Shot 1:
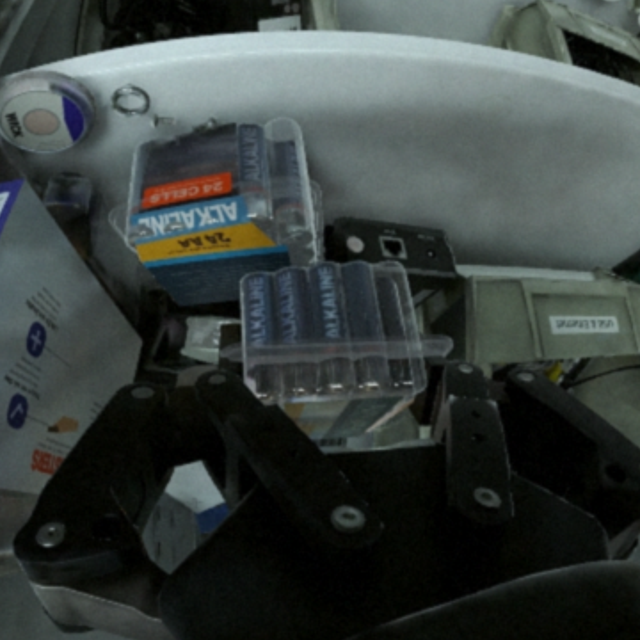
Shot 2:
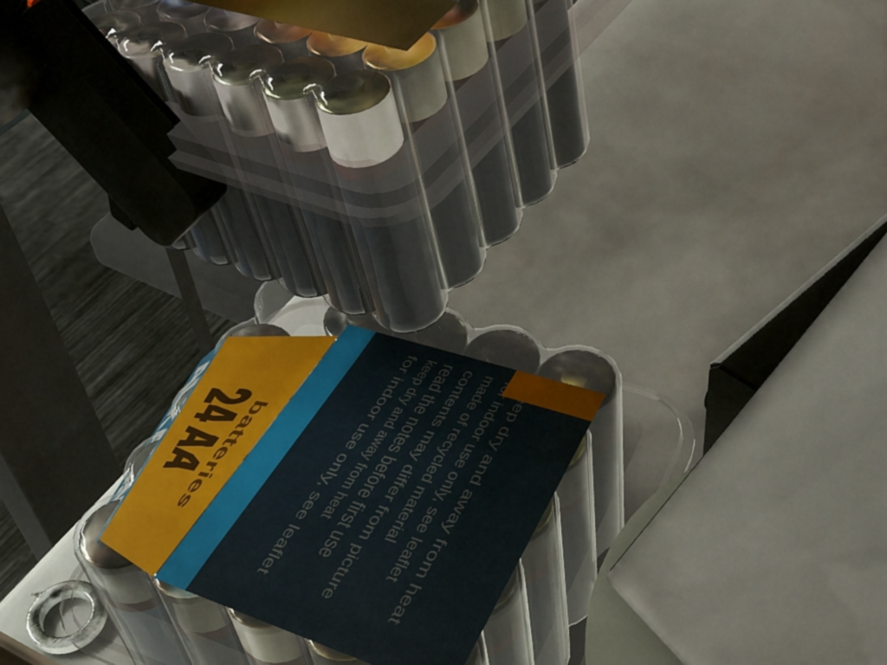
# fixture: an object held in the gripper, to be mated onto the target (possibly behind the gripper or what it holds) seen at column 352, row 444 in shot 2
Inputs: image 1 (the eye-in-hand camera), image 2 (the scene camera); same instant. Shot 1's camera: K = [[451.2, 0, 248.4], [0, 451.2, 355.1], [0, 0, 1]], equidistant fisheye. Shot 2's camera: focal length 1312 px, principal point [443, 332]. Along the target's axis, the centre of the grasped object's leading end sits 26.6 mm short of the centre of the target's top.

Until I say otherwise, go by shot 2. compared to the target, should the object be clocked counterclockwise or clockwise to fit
counterclockwise
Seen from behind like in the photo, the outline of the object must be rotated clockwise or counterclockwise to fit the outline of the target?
counterclockwise
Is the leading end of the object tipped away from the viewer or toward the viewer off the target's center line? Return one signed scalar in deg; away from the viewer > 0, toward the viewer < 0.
-3
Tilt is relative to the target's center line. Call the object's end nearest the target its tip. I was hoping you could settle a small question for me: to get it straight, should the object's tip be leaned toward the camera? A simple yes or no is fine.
No
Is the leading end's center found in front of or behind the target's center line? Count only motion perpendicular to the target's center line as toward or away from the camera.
behind
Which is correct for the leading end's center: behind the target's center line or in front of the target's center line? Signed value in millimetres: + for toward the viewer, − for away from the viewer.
-34
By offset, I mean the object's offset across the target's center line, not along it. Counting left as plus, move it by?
10 mm
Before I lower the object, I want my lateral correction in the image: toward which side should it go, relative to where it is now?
The left.
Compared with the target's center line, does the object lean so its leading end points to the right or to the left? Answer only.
right
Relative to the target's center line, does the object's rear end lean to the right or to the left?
left
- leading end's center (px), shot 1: [314, 306]
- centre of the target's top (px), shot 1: [232, 268]
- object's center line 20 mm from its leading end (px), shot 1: [320, 356]
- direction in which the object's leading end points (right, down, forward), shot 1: [-0.04, -0.93, 0.37]
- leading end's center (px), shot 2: [360, 187]
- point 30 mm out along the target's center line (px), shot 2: [323, 321]
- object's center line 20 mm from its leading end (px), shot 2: [332, 90]
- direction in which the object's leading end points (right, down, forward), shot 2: [0.18, 0.71, 0.68]
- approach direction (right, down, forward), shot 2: [0.10, 0.69, 0.72]
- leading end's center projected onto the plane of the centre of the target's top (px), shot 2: [380, 296]
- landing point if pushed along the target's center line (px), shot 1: [307, 245]
